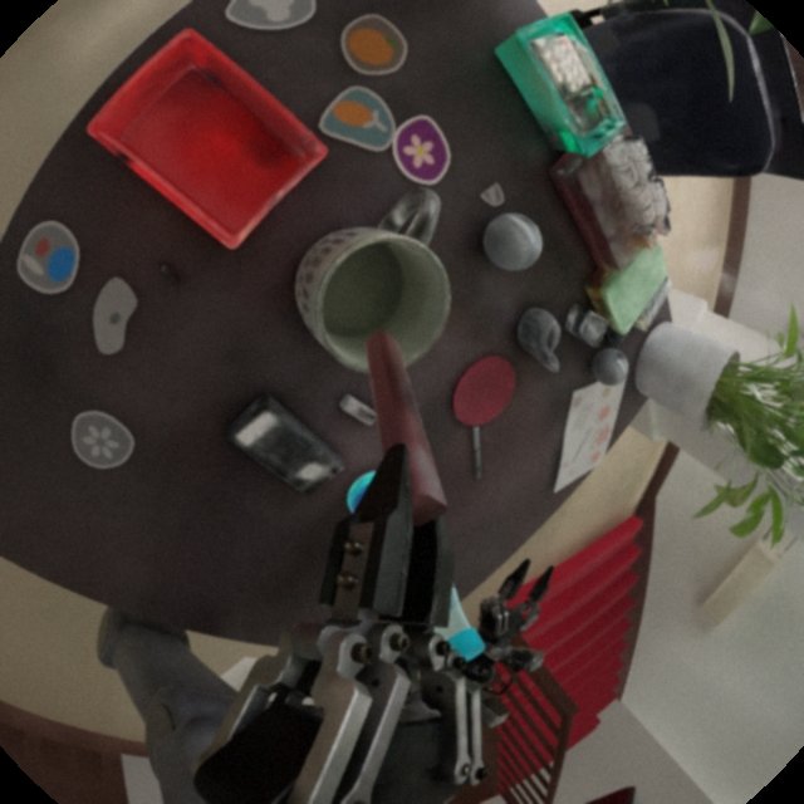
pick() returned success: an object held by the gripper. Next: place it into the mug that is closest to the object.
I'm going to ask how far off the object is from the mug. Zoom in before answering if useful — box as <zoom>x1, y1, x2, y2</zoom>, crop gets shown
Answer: <zoom>180, 130, 500, 450</zoom>
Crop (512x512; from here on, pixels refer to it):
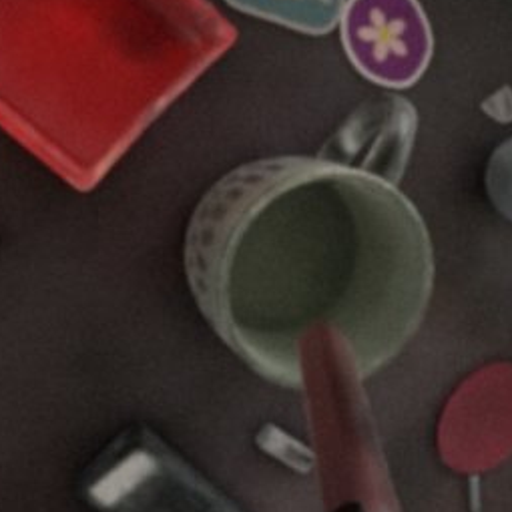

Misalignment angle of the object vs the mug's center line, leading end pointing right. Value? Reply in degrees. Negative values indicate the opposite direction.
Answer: 14

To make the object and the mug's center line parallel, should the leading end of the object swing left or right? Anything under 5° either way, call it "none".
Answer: Left

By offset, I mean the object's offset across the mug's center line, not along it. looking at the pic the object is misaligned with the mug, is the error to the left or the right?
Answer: to the left

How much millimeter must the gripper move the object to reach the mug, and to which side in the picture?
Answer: 17.4 mm to the right

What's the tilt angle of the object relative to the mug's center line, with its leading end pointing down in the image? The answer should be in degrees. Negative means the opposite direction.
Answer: -8

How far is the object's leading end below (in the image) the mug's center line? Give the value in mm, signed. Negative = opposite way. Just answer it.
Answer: 11.8
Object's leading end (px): (323, 344)
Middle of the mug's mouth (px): (332, 284)
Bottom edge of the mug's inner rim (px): (334, 382)
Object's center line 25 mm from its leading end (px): (331, 381)
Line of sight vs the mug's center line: 26°
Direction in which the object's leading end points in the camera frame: [-0.16, -0.61, 0.77]
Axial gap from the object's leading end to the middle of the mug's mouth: 33.9 mm
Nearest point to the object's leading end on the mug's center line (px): (367, 306)
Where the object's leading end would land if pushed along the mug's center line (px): (293, 317)
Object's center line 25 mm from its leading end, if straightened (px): (350, 369)
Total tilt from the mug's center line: 17°
